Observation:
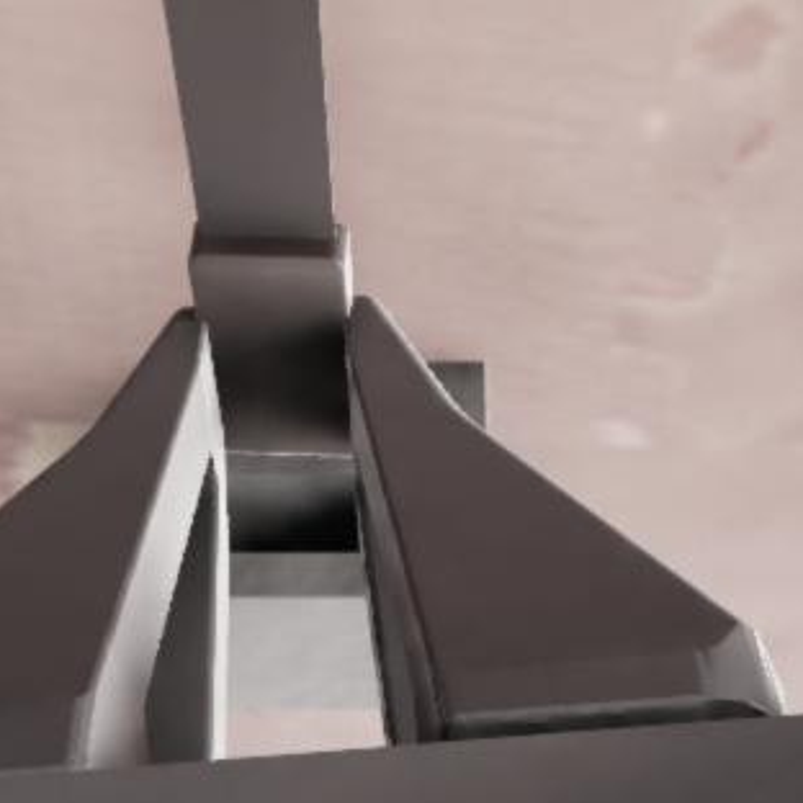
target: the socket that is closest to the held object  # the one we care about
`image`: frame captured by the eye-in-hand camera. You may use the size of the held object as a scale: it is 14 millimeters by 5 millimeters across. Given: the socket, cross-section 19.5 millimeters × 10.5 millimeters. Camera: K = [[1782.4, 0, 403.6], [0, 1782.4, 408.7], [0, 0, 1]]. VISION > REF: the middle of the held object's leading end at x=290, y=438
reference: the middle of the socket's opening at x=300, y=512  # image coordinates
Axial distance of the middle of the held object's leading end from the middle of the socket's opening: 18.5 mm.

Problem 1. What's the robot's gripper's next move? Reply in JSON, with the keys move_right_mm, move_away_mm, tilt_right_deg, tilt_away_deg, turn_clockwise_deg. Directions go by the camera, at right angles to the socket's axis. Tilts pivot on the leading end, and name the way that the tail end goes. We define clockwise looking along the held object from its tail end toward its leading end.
{"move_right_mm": 0.2, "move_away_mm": 3.2, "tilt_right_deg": 0, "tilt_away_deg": 0, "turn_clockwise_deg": -2}

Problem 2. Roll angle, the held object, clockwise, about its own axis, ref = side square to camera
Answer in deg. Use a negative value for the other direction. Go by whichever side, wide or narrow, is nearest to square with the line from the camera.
11

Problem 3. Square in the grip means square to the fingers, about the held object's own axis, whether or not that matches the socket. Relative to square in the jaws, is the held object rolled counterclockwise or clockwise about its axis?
clockwise

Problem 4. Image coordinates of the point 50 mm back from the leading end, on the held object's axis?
x=247, y=66

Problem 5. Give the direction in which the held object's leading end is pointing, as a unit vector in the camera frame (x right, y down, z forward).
[0.02, 0.60, 0.80]

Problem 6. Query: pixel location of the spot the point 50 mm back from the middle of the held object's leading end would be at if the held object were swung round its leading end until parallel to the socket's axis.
x=247, y=67

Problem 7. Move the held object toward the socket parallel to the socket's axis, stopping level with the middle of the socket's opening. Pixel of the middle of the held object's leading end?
x=301, y=536

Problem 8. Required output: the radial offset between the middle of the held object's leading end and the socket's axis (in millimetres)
3.2 mm
